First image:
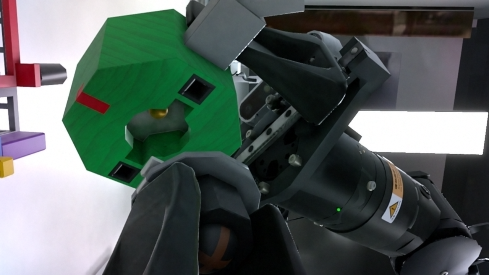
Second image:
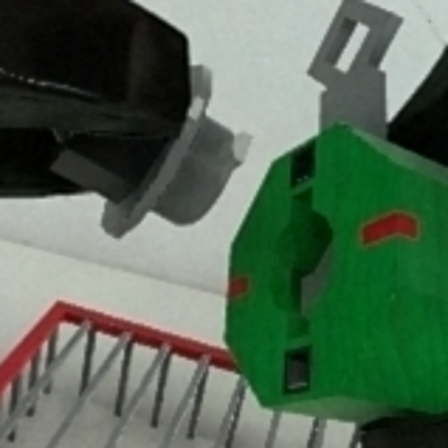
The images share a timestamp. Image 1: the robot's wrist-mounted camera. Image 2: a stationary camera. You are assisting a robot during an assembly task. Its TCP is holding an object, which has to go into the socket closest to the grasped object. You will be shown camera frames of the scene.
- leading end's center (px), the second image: x=212, y=182
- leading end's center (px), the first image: x=190, y=182
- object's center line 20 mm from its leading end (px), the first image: x=200, y=219
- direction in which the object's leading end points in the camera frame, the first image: [-0.27, -0.47, 0.84]
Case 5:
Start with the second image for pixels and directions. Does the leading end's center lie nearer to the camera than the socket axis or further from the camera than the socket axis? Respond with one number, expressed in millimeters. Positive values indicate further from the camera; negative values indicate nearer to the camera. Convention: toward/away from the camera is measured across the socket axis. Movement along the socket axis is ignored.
-2
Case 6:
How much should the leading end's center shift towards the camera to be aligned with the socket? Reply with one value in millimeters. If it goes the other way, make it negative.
-2
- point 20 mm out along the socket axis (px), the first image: x=158, y=170
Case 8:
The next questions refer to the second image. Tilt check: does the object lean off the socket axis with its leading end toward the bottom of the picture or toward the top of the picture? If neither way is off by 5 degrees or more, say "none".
down
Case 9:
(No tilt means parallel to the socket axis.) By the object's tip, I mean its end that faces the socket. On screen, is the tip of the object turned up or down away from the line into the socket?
down
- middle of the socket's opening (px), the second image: x=300, y=261
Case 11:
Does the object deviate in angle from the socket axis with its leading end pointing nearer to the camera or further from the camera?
nearer
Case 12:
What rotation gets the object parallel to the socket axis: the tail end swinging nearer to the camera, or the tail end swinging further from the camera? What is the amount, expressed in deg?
nearer, 9 degrees
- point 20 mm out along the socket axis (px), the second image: x=231, y=241
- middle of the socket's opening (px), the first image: x=158, y=133
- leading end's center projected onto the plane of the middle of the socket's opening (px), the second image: x=318, y=217
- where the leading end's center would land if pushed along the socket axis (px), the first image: x=185, y=126
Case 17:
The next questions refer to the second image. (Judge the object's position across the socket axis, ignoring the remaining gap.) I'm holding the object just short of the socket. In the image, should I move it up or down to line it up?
down
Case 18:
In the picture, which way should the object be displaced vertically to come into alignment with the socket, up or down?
Down
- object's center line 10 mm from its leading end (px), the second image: x=173, y=160
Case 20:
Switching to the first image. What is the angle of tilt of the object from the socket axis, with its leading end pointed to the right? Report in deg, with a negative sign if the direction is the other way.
-6
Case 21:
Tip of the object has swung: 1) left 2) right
1
